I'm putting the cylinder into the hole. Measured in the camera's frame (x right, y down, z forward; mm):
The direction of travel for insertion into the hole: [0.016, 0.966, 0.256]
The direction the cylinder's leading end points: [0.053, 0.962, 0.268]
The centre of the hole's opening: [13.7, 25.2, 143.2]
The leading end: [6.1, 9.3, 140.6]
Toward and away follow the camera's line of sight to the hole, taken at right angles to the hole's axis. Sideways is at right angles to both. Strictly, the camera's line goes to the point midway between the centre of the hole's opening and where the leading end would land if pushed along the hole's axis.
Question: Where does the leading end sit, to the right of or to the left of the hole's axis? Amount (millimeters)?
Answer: Left, 7 mm

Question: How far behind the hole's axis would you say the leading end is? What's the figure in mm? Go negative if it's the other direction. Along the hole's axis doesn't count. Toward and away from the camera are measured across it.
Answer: 1

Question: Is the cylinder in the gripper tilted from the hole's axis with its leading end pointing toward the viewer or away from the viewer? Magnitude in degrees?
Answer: Away, 0.8 degrees

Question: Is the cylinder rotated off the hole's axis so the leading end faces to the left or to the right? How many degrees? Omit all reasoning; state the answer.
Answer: Right, 2.0 degrees
